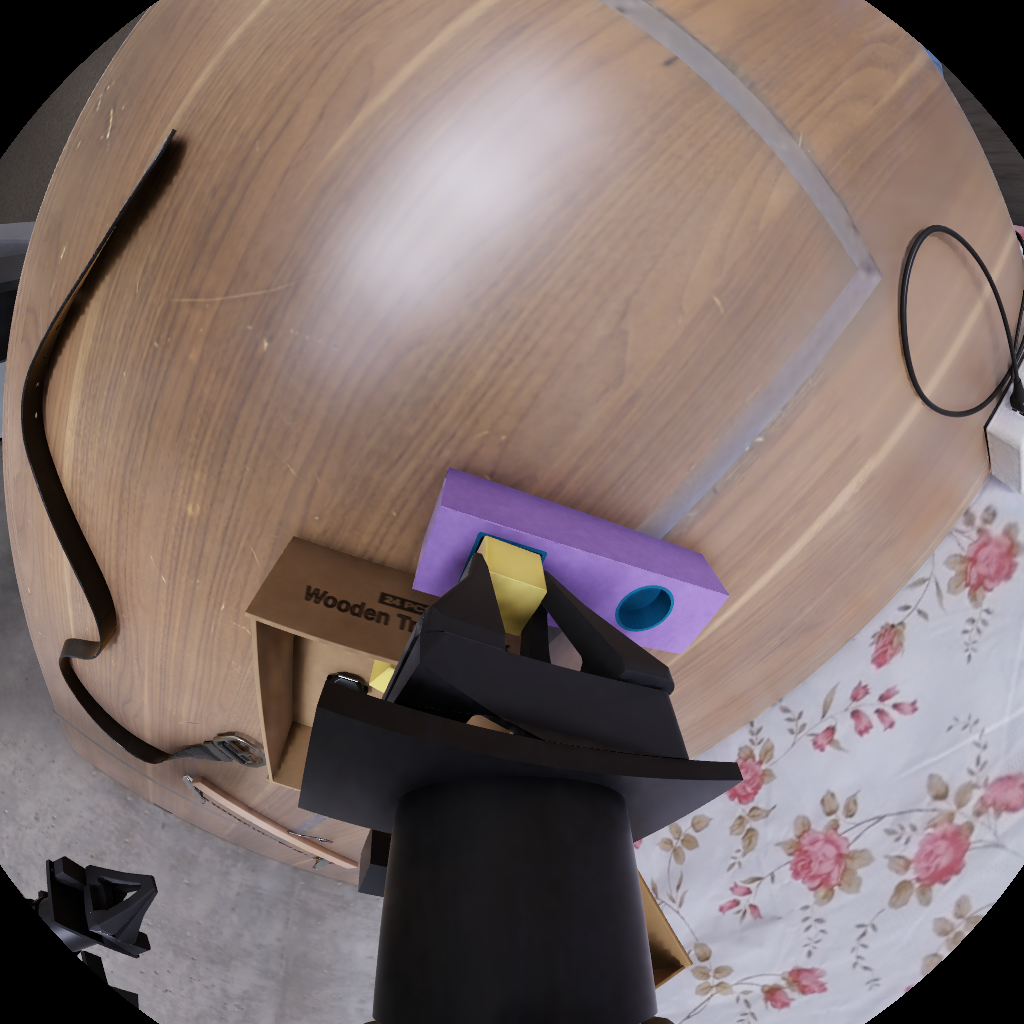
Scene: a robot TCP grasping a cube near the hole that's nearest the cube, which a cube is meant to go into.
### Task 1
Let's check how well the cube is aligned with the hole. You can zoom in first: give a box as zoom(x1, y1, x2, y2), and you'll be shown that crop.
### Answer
zoom(400, 480, 560, 640)
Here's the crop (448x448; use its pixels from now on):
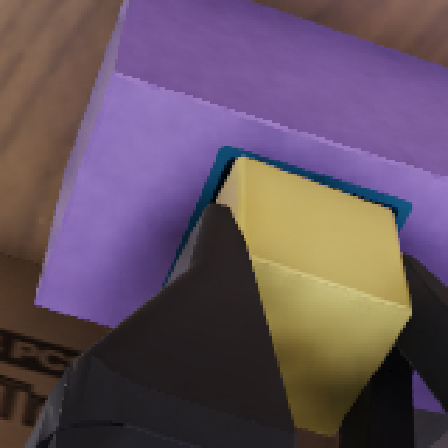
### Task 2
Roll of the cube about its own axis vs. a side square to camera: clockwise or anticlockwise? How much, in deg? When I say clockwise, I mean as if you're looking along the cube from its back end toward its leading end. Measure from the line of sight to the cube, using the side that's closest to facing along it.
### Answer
27° clockwise
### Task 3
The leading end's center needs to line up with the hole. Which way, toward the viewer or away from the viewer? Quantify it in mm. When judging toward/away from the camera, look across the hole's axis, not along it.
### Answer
4 mm away
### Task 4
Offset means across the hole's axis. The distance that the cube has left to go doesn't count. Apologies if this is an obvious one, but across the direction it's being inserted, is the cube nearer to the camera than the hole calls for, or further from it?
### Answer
nearer
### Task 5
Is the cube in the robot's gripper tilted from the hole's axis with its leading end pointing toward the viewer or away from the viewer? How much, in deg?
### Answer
1° away
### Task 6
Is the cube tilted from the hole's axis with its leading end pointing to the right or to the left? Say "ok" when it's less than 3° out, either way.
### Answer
ok
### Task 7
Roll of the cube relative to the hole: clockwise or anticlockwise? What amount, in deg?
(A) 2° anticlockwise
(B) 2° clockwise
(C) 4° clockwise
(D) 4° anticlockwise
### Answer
C
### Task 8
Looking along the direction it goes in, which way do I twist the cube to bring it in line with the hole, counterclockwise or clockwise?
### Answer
Twist it 4° counterclockwise.
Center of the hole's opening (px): (283, 252)
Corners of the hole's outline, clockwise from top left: (229, 156), (400, 208), (332, 338), (171, 293)
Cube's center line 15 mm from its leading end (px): (286, 306)
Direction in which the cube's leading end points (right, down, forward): [-0.06, -0.47, 0.88]
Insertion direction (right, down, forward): [-0.04, -0.49, 0.87]
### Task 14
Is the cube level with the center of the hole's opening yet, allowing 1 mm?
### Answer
No
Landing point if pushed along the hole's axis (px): (282, 232)
